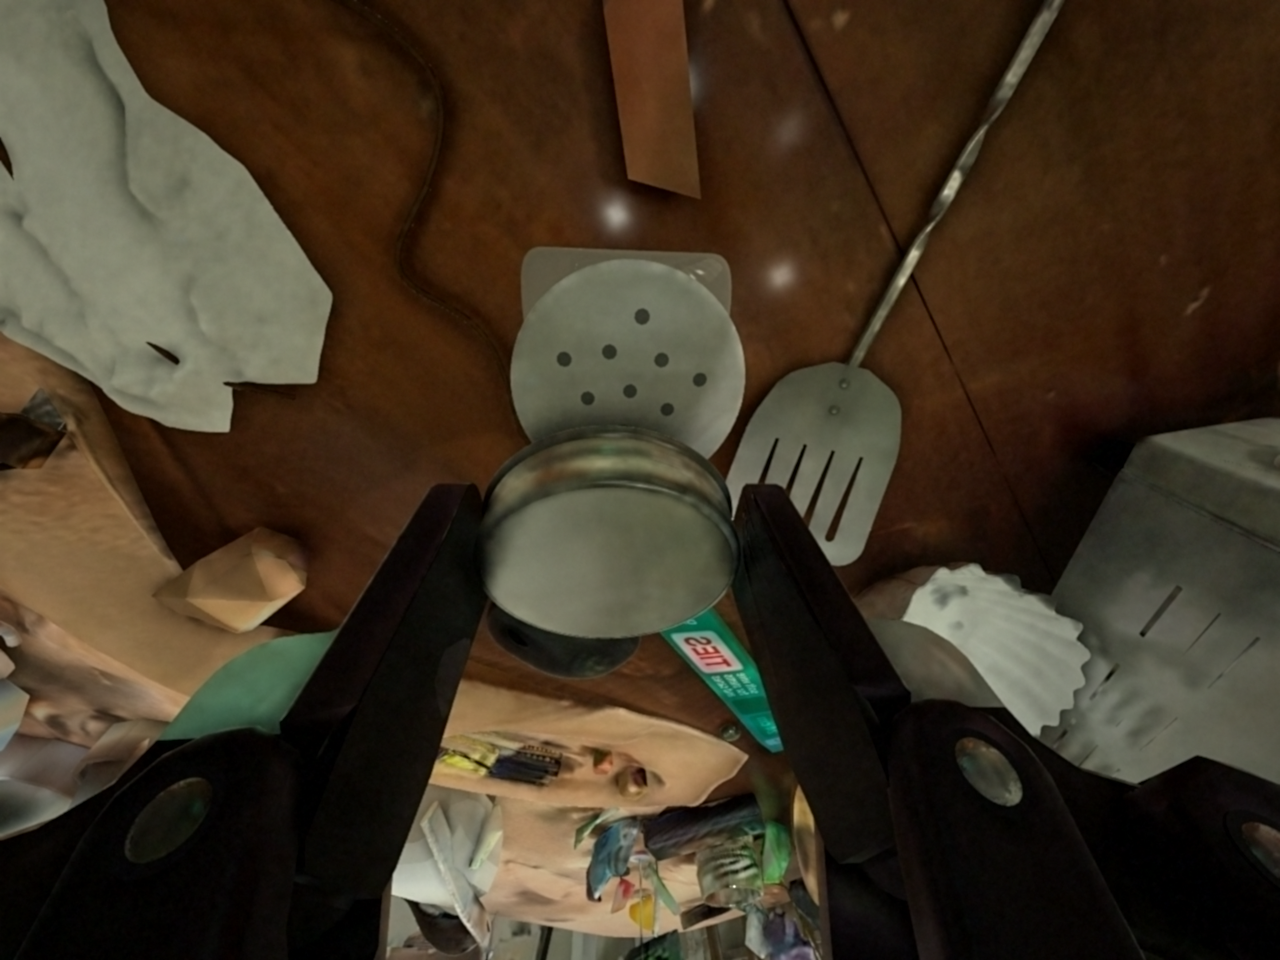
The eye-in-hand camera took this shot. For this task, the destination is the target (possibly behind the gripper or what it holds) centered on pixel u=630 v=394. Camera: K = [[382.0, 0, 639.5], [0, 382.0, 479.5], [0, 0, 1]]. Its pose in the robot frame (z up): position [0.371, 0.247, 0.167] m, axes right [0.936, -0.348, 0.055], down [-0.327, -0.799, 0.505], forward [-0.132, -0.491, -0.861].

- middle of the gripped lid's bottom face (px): (610, 526)
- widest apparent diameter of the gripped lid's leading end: 247 px
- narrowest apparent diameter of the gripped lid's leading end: 169 px
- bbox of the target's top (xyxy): [508, 258, 746, 493]
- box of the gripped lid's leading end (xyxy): [483, 423, 731, 592]
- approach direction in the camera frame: [-0.06, -0.51, 0.86]
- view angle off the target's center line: 17.9°
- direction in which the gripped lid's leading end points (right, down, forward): [-0.05, -0.66, 0.75]
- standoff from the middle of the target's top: 5.4 mm
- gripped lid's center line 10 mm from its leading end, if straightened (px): (609, 563)
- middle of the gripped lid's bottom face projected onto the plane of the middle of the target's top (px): (610, 509)
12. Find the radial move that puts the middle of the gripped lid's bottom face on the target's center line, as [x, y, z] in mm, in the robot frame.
[11.9, 20.2, 0.0]
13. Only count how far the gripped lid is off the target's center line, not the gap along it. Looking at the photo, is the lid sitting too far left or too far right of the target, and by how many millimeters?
Too far left, 3.9 mm
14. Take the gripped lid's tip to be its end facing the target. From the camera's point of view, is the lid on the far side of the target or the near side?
The far side
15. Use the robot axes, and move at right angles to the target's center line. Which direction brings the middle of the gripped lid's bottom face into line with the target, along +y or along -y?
+y
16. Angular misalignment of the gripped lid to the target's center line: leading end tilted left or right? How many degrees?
right, 0.2°
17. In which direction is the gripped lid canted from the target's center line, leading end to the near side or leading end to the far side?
near side
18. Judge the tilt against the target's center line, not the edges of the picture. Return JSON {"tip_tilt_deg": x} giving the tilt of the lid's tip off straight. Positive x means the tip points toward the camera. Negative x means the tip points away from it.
{"tip_tilt_deg": 11.2}
